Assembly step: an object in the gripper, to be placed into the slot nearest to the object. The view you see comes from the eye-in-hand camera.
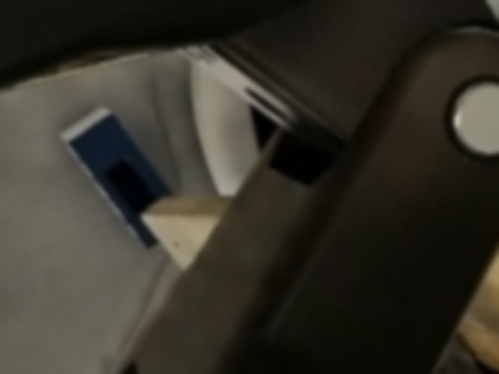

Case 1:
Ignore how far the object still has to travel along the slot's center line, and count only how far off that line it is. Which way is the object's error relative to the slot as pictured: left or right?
Left
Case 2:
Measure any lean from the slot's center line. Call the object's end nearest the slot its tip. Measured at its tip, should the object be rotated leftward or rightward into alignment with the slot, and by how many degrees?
Rightward, 3.7°
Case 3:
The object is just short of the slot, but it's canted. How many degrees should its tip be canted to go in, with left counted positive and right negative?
-3.7°
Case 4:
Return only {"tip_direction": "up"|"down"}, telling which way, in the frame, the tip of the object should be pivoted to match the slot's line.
{"tip_direction": "up"}
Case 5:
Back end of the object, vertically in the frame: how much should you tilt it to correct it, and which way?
9.3°, down
